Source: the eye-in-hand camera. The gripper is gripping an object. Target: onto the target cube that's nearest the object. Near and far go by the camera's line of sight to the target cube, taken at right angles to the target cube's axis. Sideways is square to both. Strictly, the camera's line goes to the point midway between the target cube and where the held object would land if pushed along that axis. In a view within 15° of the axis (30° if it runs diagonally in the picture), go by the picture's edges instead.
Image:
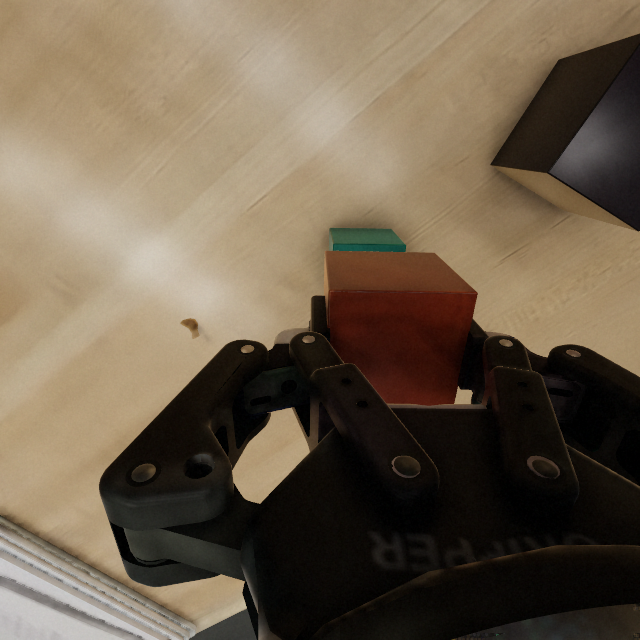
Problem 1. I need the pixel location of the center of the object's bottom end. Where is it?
(375, 302)

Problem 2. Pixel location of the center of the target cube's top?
(367, 279)

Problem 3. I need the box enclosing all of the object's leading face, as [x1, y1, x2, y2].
[322, 250, 435, 349]

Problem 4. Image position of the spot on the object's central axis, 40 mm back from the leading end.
(390, 343)

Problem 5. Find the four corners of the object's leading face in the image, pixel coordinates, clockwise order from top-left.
(324, 250), (435, 252), (420, 349), (322, 347)

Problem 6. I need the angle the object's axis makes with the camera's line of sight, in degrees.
25°

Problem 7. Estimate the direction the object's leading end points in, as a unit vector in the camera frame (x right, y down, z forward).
[-0.01, -0.43, 0.90]

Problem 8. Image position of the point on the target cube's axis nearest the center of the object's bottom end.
(383, 320)

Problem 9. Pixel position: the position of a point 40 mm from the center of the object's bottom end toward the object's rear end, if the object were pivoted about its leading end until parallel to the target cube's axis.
(391, 344)

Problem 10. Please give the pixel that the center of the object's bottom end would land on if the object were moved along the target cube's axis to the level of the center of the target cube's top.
(360, 265)

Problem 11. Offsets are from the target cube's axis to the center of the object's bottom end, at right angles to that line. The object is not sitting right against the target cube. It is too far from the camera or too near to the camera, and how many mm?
Too near to the camera, by 10.4 mm.

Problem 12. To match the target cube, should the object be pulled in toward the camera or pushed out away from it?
Pushed out

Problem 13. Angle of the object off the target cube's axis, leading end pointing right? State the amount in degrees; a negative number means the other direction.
0

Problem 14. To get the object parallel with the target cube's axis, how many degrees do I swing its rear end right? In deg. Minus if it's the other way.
0
